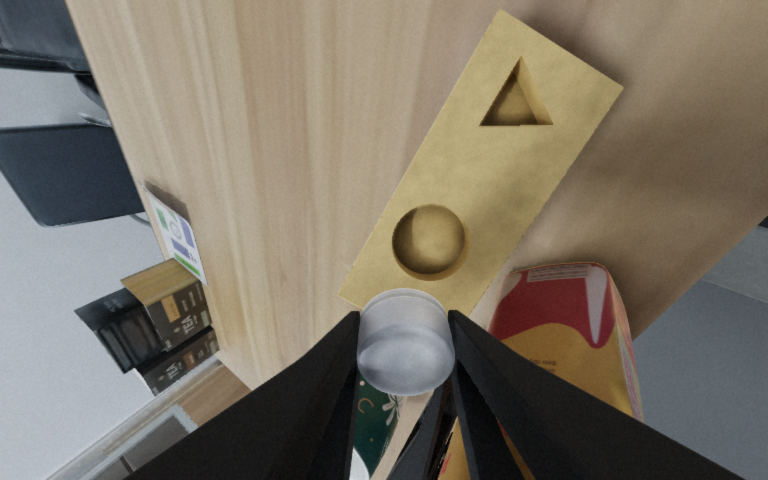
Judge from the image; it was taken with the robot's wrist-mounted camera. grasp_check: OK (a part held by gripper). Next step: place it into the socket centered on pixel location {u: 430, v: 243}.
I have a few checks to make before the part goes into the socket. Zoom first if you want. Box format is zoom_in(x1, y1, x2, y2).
zoom_in(280, 160, 540, 420)
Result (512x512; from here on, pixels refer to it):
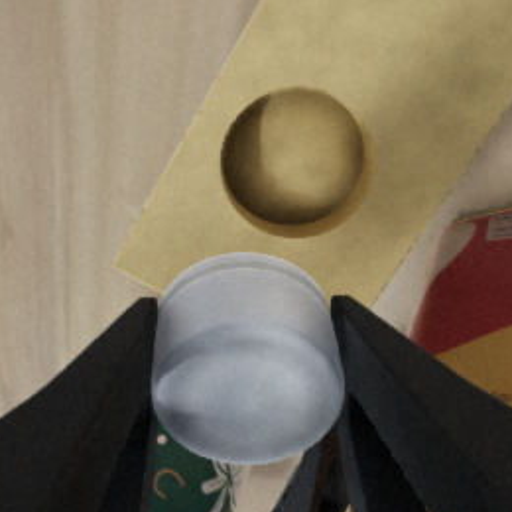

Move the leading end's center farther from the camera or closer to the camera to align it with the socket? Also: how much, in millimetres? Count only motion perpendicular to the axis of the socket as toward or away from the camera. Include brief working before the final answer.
Leading end at [243, 326], socket at [297, 164]
Gap along the axis ≈ 31.7 mm
Pushed straight in, it lands at [238, 258]
Its miss has a component of 76.2 px farther from the camera
Scale that way ≈ 4.31 px/mm
Offset = 76.2 / 4.31 = 17.7 mm
Answer: closer, 17.7 mm

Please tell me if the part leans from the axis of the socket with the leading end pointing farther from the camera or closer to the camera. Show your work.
Leading end at [243, 326]
10 mm back along its center line: [245, 370]
If it were straight, that would be at [245, 357]
The difference has a component of 13.2 px farther from the camera
At about 5.99 px/mm, that's 13.2 / 5.99 = 2.2 mm
Its tail end leans asin(2.2 / 10) = 13° that way, so its leading end points closer to the camera
Answer: closer

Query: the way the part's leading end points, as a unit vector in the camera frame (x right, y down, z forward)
[0.02, -0.40, 0.92]
